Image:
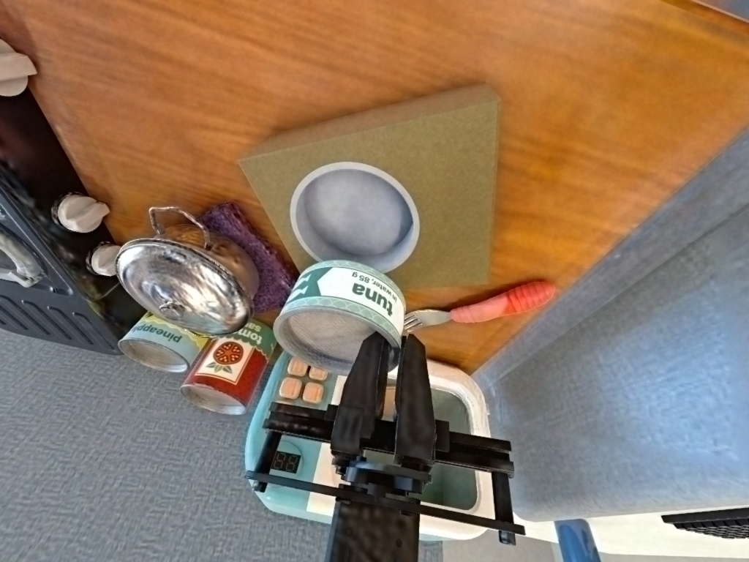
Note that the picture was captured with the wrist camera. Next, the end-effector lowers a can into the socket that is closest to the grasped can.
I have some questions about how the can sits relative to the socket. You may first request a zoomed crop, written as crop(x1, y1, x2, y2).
crop(210, 140, 490, 420)
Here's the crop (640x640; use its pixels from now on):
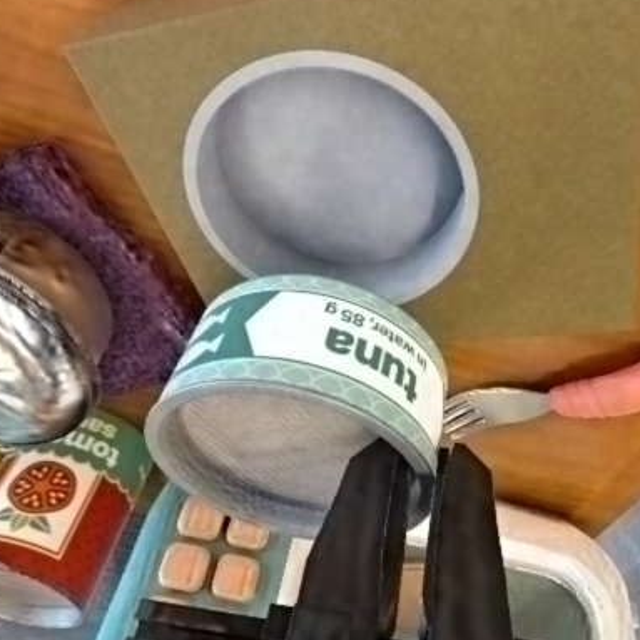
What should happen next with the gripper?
Tilt the can's tail end 3° toward the camera, pivoting on its leading end. Move the can 9.7 mm left and 29.2 mm toward the camera. Then push it straight in.
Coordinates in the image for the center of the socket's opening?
(329, 202)
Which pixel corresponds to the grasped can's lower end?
(322, 366)
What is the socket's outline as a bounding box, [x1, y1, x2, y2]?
[196, 67, 464, 303]
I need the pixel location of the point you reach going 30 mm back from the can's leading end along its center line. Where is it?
(290, 469)
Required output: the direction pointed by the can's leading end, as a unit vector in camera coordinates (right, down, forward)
[0.18, -0.72, 0.67]
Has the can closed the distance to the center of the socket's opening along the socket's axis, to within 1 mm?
no
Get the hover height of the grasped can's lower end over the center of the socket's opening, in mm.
27.8 mm
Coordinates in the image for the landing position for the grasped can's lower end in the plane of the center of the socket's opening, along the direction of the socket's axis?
(340, 294)
